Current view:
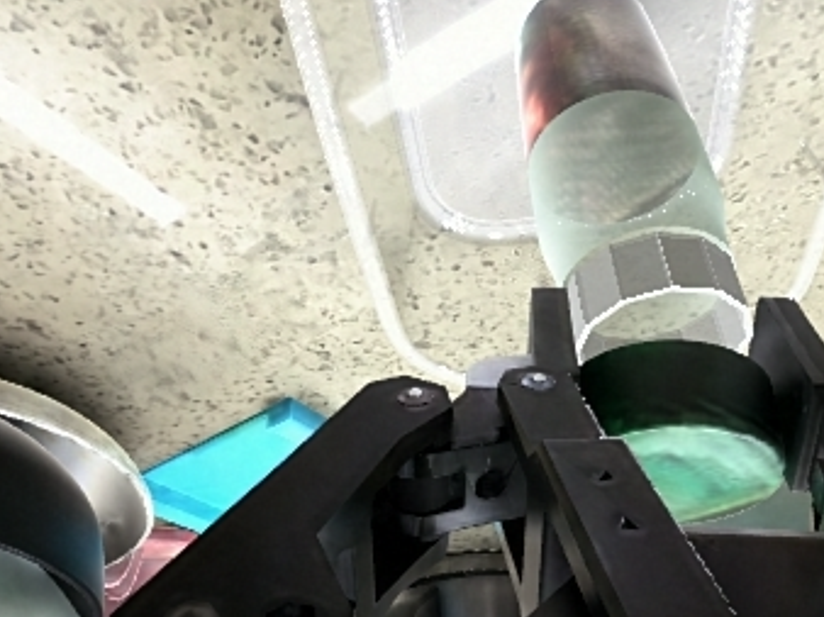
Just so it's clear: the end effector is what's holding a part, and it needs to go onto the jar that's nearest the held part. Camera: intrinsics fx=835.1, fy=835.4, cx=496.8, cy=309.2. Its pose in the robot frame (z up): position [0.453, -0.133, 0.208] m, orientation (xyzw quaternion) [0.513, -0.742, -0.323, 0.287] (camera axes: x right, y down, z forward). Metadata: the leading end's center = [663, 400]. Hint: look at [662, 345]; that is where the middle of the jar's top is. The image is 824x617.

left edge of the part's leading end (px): [557, 412]
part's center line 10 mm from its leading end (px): [667, 445]
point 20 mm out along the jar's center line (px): [686, 432]
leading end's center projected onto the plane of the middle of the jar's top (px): [651, 356]

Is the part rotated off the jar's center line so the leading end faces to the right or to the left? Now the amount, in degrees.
8° right

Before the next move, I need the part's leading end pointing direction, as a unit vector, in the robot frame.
[-0.02, -0.13, -0.99]

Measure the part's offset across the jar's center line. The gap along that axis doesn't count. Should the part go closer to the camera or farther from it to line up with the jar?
Closer

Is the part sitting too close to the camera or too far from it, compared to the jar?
Too far

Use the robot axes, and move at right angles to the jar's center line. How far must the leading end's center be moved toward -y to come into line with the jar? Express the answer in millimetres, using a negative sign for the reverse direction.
3

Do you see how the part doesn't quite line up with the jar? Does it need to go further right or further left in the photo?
It needs to go further right.

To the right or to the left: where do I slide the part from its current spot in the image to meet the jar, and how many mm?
To the right, 3 mm
